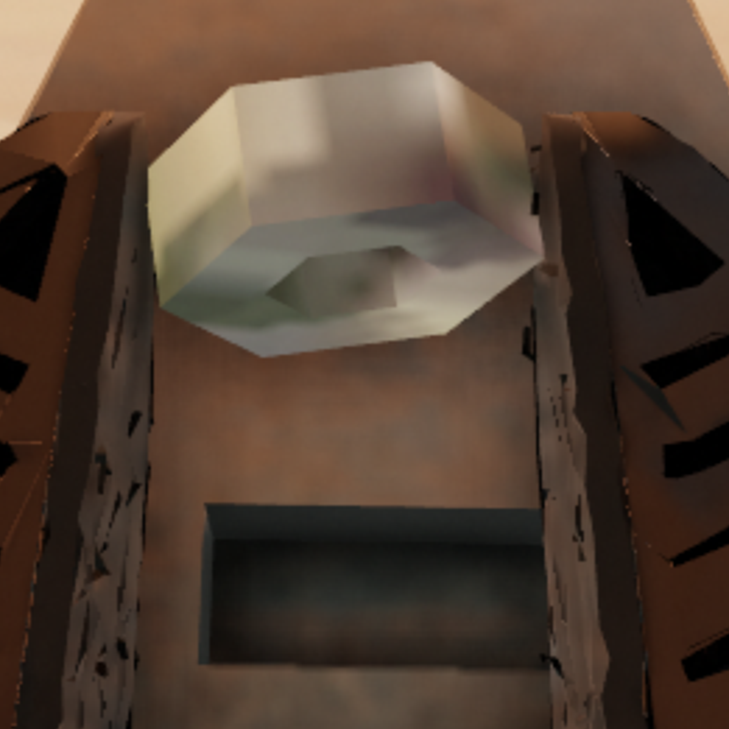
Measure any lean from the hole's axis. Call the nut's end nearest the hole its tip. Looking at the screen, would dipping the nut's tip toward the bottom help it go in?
No
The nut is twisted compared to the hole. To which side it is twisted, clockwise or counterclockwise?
Counterclockwise
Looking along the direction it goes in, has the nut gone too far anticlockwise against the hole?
Yes
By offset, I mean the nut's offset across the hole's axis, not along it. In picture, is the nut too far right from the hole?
No
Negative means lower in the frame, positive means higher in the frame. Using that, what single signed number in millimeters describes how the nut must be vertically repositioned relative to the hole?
-6.0 mm
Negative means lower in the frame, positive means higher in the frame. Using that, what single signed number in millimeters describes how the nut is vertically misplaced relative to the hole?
+6.0 mm
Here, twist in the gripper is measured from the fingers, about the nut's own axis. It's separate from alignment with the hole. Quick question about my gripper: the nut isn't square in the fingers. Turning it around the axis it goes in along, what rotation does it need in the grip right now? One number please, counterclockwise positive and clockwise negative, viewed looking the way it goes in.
-8°
